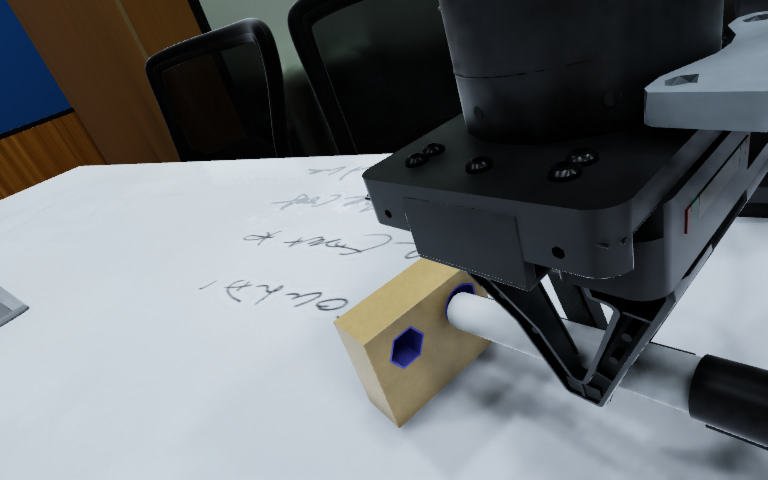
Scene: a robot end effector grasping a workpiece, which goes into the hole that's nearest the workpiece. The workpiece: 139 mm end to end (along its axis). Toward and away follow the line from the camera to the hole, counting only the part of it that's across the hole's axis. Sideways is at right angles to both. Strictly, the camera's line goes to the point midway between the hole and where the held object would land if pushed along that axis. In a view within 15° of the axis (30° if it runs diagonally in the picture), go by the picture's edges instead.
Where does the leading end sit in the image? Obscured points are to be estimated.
[458, 309]
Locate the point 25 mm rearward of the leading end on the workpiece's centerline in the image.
[501, 322]
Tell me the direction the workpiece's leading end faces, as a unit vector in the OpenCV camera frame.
[-0.60, -0.11, 0.79]
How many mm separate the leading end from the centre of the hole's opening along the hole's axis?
2.5 mm
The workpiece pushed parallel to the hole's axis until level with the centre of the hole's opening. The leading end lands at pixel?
[454, 307]
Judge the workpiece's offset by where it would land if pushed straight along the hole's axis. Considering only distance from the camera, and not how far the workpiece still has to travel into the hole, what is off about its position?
It is too close to the camera
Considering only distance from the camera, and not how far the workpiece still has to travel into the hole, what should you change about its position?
Move it farther from the camera
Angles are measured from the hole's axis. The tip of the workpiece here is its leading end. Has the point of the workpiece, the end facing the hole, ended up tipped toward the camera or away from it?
Away from it
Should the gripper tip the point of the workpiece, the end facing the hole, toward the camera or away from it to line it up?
Toward the camera
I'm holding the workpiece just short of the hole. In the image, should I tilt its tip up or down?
Up
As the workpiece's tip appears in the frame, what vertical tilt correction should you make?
Tip tilted up
